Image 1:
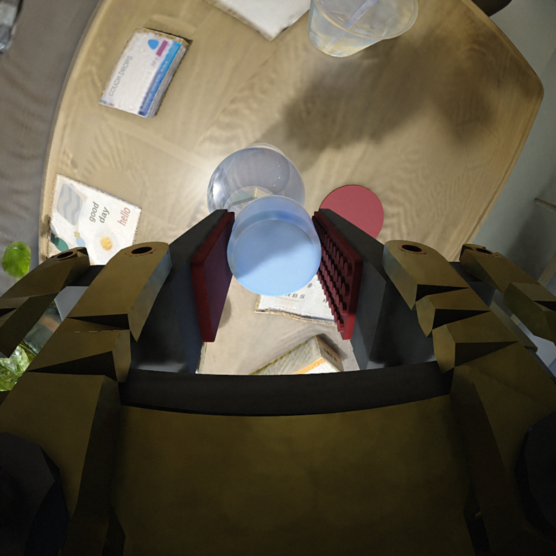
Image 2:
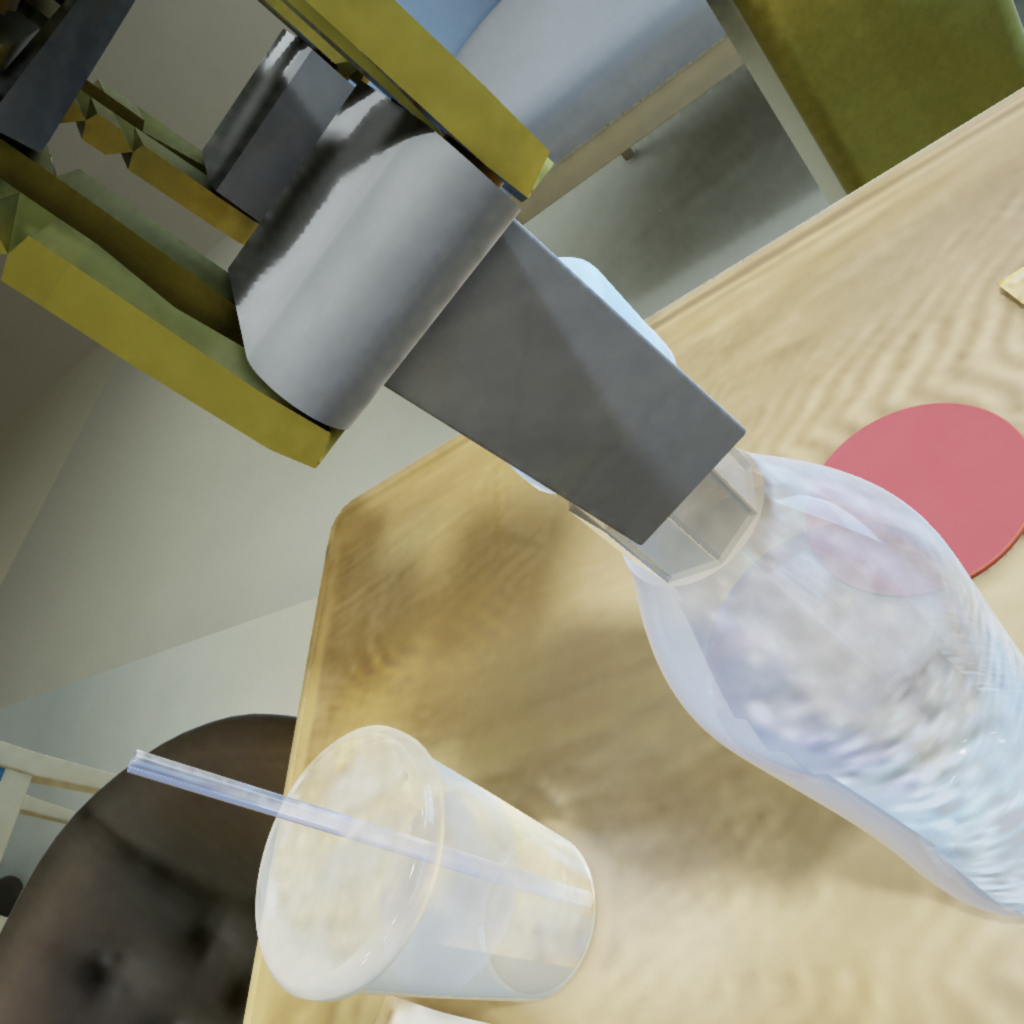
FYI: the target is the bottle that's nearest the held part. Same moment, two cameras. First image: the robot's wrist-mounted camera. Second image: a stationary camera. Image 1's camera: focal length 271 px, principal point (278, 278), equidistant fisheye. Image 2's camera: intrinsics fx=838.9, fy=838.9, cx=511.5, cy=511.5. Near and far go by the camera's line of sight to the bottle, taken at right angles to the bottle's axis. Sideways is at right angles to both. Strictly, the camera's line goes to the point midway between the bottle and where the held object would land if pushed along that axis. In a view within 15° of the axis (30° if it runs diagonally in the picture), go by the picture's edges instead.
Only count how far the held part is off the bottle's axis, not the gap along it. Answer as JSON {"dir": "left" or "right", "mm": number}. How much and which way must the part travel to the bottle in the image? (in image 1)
{"dir": "left", "mm": 9.1}
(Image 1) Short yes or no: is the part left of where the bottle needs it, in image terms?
No
